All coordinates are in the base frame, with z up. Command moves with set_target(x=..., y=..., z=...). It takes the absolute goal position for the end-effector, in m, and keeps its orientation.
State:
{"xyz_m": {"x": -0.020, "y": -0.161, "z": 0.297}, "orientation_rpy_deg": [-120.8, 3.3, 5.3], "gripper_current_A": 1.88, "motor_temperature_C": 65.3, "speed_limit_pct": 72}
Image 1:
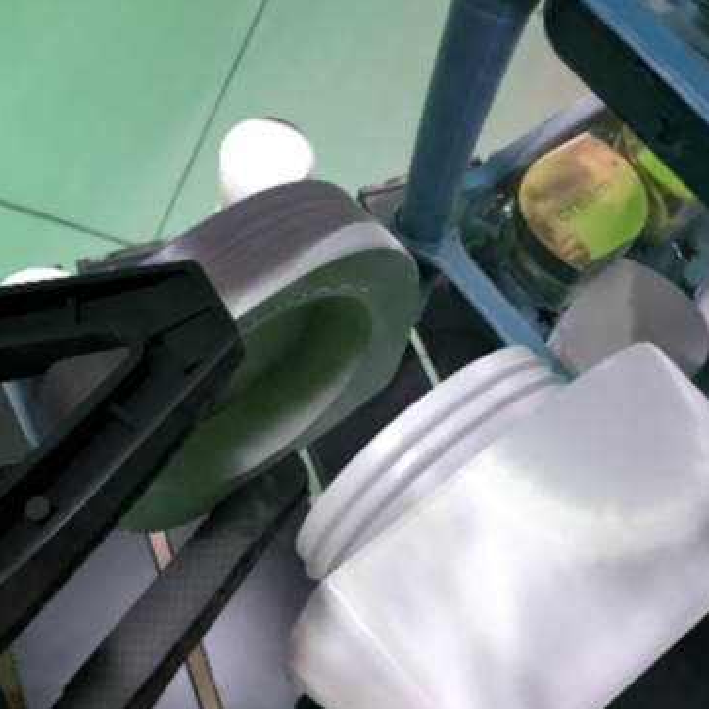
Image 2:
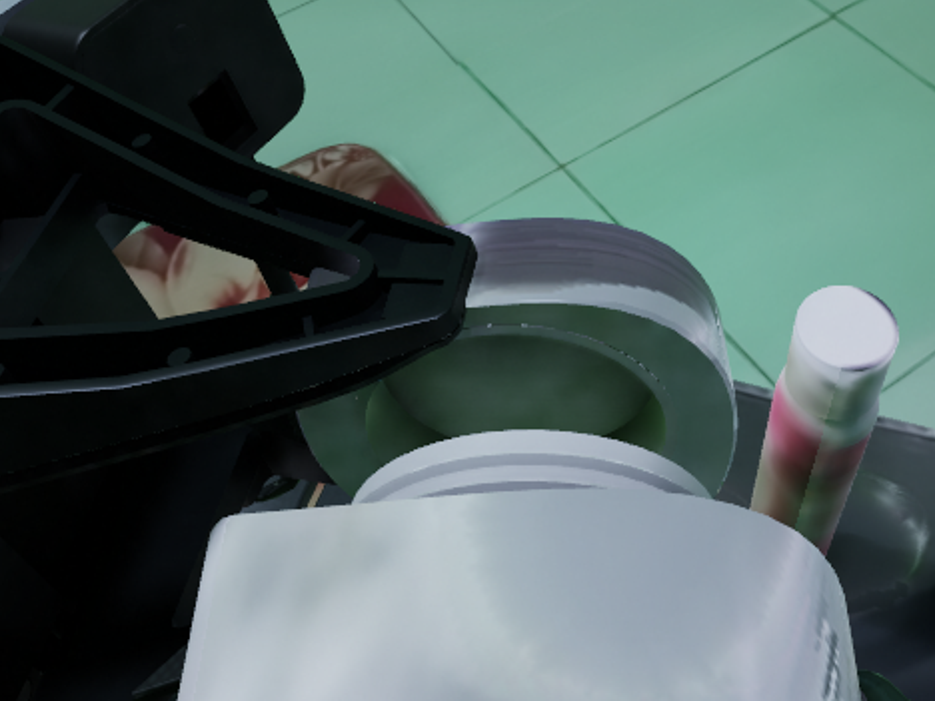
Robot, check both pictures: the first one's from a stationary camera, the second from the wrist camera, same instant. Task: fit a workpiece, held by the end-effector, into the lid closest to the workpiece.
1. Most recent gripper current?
1.88 A
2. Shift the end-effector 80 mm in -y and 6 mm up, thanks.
set_target(x=-0.020, y=-0.241, z=0.303)
